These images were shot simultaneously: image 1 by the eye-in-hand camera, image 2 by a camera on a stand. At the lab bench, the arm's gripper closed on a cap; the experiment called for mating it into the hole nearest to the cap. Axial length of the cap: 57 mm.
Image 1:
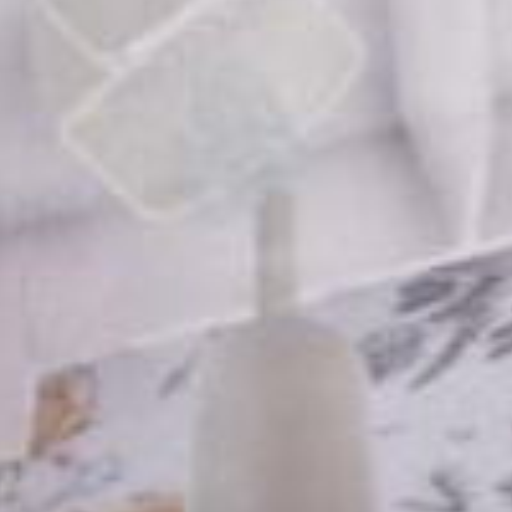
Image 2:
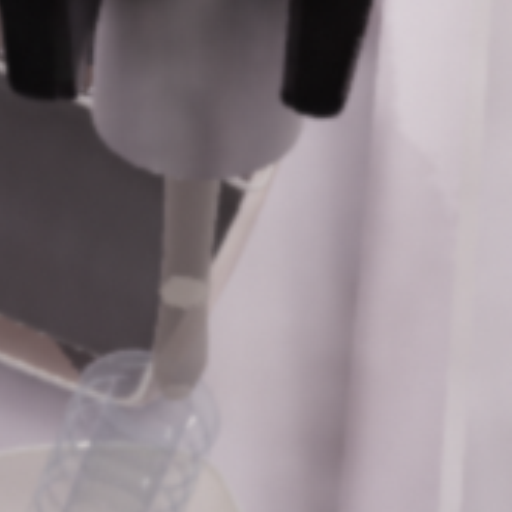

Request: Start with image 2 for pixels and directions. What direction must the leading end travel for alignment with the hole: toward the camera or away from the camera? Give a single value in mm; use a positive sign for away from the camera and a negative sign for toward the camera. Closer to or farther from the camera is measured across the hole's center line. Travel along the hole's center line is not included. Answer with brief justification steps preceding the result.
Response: Image 2: leading end at [177, 392], hole at [152, 397]
Image 1: leading end at [274, 192], hole at [254, 183]
Let g be the gap along the axis, d the offset away from image 2's camera, and s the offset to the right in image 2
s ≈ 1.6 mm
In image 2 it looks 1.1 mm out along the axis: 0.75 g + 0.66 d = 1.1
In image 1 it looks 1.6 mm out along the axis: 0.61 g - 0.74 d + 0.29 s = 1.6
Solving: g = 1.6 mm, d = -0.2 mm
Answer: 0.2

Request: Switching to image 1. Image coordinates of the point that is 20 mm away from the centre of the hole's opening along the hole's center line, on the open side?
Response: [310, 308]

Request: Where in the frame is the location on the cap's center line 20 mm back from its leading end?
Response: [278, 328]

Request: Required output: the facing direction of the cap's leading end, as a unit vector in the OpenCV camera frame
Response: [-0.01, -0.63, 0.77]

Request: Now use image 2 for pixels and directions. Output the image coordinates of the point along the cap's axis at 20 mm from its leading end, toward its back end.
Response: [192, 189]

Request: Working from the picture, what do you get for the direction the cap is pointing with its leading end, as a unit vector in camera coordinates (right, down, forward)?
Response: [-0.05, 0.75, 0.66]

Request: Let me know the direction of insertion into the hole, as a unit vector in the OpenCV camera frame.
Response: [-0.28, 0.70, 0.65]

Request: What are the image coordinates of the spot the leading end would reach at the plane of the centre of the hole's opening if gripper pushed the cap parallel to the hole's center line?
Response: [171, 407]

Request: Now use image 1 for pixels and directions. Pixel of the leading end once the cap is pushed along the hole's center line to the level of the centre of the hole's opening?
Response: [269, 183]
